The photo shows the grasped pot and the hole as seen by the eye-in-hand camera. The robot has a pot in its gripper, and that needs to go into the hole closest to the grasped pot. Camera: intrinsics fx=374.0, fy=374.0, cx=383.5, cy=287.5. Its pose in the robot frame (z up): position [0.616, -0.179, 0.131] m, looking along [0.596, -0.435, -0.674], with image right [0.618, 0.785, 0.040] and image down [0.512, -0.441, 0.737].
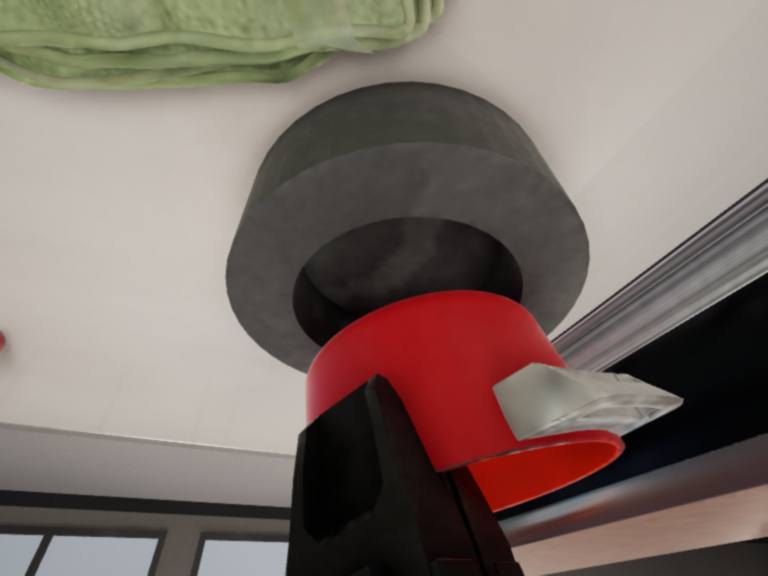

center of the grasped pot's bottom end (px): (419, 356)
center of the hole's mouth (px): (407, 308)
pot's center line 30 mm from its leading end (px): (446, 441)
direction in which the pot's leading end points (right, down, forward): [-0.21, -0.75, 0.62]
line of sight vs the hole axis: 51 degrees
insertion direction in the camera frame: [-0.04, -0.74, 0.67]
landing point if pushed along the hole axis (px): (414, 317)
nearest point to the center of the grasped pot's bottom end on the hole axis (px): (411, 347)
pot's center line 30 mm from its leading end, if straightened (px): (429, 441)
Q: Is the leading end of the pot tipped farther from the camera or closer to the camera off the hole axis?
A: closer
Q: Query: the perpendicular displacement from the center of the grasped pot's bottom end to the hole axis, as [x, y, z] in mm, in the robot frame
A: [-6.3, 0.9, 0.0]
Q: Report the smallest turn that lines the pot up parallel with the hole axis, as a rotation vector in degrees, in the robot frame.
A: [6, -8, 0]
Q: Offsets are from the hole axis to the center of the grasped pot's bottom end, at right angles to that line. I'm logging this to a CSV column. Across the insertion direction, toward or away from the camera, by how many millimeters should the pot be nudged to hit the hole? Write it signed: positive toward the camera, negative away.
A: 5.9
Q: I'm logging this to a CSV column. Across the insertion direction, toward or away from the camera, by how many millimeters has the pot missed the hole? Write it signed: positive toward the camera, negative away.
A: -5.9
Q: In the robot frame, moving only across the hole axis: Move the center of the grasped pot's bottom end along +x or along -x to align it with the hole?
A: -x
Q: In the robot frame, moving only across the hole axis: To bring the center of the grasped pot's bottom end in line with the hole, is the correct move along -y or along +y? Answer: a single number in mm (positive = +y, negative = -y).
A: 0.9
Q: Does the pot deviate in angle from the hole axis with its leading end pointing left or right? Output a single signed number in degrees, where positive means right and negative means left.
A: -10
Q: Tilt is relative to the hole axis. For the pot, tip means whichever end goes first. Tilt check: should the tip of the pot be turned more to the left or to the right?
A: right
